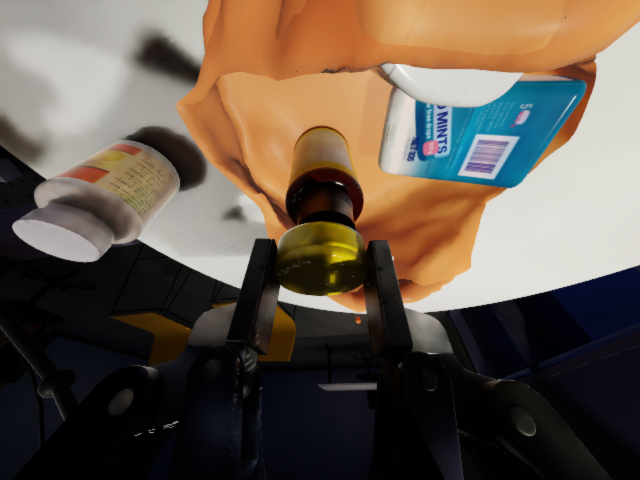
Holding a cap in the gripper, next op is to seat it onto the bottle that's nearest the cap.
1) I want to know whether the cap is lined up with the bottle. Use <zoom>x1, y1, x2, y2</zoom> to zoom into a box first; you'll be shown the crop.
<zoom>200, 140, 370, 310</zoom>
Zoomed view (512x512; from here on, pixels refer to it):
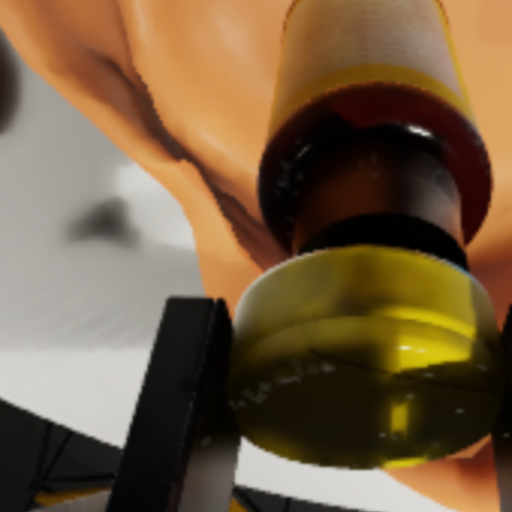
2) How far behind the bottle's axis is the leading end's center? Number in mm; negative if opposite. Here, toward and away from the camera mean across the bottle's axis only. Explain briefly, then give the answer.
Leading end at (364,331), bottle at (379,283)
Gap along the axis ≈ 17.3 mm
Pushed straight on, it lands at (362,257)
Its miss has a component of 27.1 px toward the viewer
Scale that way ≈ 4.03 px/mm
Offset = 27.1 / 4.03 = 6.7 mm
=> -6.7
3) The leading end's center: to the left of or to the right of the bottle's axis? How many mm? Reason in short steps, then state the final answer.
Leading end at (364,331), bottle at (379,283)
Gap along the axis ≈ 17.3 mm
Pushed straight on, it lands at (362,257)
Its miss has a component of 16.3 px to the left
Scale that way ≈ 5.57 px/mm
Offset = 16.3 / 5.57 = 2.9 mm
=> 2.9 mm left
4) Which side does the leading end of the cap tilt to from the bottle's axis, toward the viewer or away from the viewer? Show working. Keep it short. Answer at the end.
If it were straight, the cap would be seen about 50° from end-on
It's seen about 56° from end-on
Its rear end leans 56 - 50 = 6° away from the viewer, so its leading end points toward the viewer
=> Toward
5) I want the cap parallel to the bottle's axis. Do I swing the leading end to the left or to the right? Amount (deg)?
1° left
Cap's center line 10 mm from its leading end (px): (365,389)
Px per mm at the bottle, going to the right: 5.4
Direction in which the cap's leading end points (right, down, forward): [-0.01, -0.80, 0.60]
